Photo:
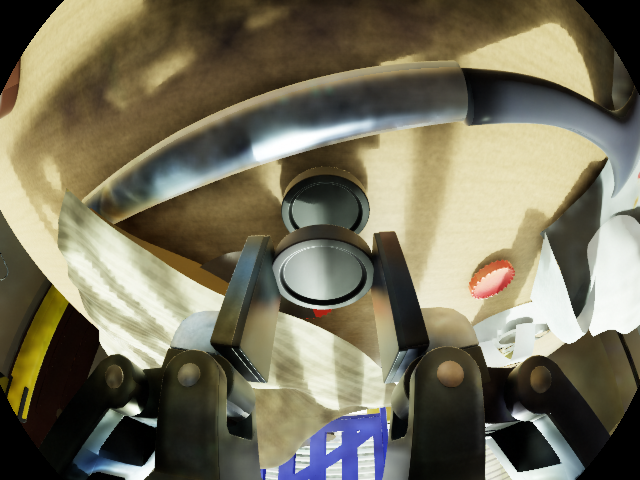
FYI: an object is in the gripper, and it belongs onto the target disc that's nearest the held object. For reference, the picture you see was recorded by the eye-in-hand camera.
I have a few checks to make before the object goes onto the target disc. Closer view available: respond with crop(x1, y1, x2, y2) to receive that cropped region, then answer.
crop(220, 140, 440, 360)
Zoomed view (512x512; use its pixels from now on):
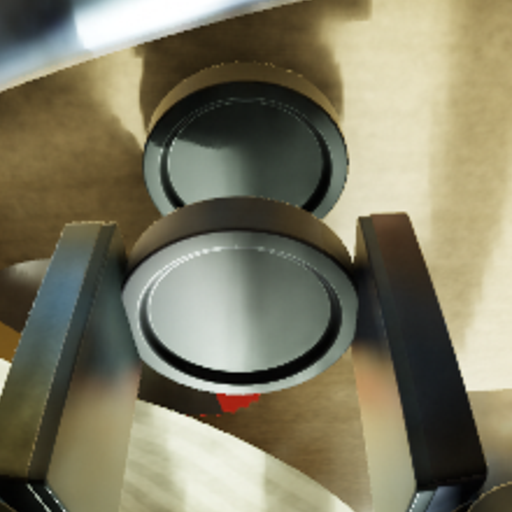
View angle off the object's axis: 44.5°
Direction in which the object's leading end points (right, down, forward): [0.02, -0.62, 0.78]
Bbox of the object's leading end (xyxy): [125, 194, 354, 361]

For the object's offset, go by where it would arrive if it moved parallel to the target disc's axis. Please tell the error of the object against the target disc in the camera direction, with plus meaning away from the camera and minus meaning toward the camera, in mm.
+7 mm
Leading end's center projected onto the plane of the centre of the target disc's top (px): (239, 208)
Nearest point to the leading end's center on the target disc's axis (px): (247, 255)
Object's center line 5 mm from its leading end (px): (239, 316)
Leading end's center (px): (239, 289)

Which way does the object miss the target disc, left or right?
left

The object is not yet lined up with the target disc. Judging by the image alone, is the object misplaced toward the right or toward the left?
Toward the left
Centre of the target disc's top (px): (245, 174)

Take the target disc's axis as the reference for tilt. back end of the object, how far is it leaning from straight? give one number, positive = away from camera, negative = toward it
-3.8°

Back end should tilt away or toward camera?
away
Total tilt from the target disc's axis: 3.9°
